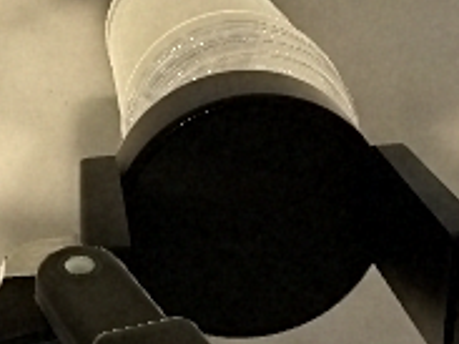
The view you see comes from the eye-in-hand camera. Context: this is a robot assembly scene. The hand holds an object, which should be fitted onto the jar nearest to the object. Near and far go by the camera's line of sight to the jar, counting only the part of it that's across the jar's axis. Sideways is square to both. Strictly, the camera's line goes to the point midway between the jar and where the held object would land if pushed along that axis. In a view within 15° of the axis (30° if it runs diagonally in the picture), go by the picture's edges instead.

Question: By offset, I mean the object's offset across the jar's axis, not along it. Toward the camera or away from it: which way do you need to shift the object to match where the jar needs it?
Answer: Toward
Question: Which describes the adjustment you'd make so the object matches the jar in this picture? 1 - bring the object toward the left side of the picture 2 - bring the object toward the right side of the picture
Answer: 2
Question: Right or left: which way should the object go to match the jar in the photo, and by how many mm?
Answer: Right, 5 mm
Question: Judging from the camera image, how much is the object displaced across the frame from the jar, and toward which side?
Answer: 5 mm toward the left
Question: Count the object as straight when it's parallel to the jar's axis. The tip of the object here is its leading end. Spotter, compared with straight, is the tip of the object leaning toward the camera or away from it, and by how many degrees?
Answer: Toward the camera, 3°
